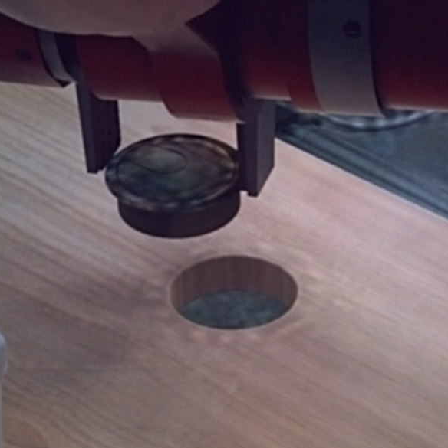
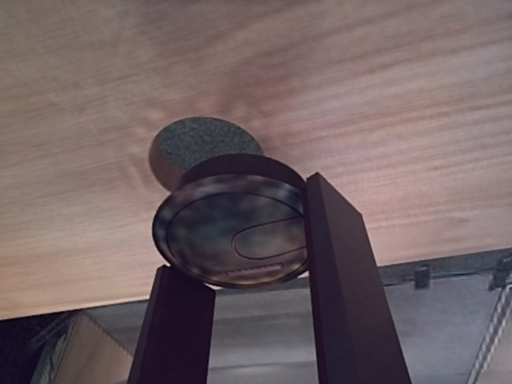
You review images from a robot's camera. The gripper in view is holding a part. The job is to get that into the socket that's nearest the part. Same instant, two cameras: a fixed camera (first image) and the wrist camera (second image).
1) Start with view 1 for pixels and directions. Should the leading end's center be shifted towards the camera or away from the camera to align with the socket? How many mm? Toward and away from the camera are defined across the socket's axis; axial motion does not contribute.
towards, 7.8 mm
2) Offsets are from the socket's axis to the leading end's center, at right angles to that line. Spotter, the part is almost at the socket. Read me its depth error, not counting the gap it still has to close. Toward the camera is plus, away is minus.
-7.8 mm
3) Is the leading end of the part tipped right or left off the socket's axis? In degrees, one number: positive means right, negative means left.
1
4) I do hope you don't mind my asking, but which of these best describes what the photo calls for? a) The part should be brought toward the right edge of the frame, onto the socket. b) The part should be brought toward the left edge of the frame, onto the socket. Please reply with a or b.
a
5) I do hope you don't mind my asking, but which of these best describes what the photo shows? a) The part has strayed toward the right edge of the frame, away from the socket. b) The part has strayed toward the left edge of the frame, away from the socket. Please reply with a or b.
b
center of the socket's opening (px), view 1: (233, 291)
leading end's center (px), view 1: (179, 205)
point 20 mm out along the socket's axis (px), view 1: (232, 244)
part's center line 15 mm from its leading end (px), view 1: (177, 168)
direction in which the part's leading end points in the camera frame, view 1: [0.02, 0.82, 0.58]
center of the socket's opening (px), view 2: (207, 166)
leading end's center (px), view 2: (243, 206)
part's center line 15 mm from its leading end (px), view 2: (241, 245)
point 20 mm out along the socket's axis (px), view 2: (201, 204)
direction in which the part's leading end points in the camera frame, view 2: [0.01, -0.70, 0.71]
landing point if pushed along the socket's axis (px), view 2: (247, 142)
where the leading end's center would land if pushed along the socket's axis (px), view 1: (182, 280)
